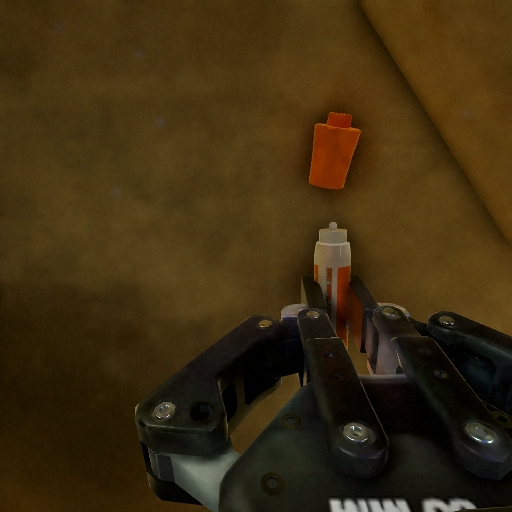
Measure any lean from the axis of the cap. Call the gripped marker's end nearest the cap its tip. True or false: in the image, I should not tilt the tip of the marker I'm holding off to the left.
True
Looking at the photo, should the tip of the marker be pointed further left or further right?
It should be pointed further right.
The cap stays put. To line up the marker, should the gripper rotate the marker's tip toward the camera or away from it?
Rotate the tip 12° toward the camera.
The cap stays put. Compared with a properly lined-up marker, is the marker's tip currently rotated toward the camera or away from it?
The tip is rotated 12° away from the camera.
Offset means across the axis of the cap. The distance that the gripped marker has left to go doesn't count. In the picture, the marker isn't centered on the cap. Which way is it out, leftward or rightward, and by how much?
Rightward, 6.9 mm
